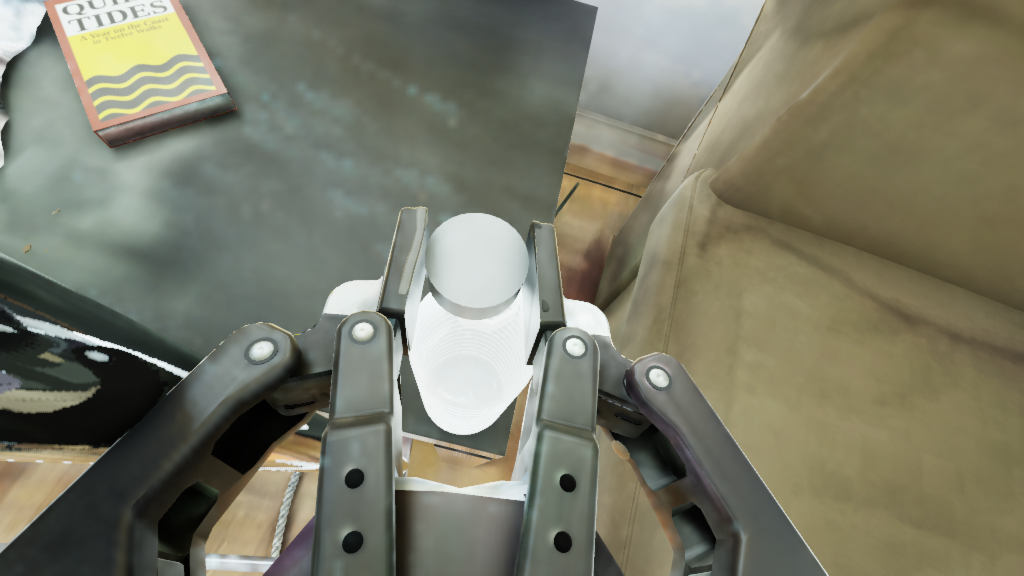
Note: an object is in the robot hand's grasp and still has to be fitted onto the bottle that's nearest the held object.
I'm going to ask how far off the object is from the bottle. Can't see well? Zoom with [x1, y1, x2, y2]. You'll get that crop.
[400, 180, 560, 340]
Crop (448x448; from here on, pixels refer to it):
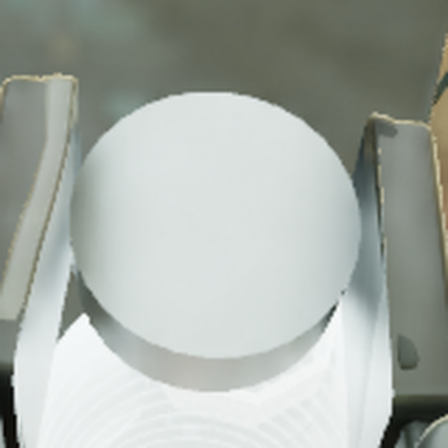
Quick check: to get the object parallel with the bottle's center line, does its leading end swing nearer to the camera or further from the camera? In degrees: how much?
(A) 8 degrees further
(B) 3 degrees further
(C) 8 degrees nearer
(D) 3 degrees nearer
D
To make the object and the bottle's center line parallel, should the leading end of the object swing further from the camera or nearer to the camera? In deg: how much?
3 degrees nearer
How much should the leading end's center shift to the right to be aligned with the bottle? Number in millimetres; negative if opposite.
+4.4
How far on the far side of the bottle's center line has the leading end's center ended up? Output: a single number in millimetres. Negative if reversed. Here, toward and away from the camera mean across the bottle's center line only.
+0.1
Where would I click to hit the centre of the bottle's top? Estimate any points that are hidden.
(242, 306)
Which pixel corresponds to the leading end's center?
(210, 264)
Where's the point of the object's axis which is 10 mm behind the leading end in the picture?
(216, 227)
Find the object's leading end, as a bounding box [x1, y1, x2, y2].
[75, 146, 341, 391]
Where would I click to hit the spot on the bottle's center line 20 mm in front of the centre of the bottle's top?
(259, 227)
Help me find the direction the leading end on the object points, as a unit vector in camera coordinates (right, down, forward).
[-0.14, 0.35, 0.93]
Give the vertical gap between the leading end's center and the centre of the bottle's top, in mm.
9.4
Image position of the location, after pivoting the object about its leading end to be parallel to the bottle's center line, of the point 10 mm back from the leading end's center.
(216, 221)
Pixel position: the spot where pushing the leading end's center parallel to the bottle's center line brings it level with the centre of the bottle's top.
(205, 299)
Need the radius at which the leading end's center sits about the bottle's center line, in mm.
4.4
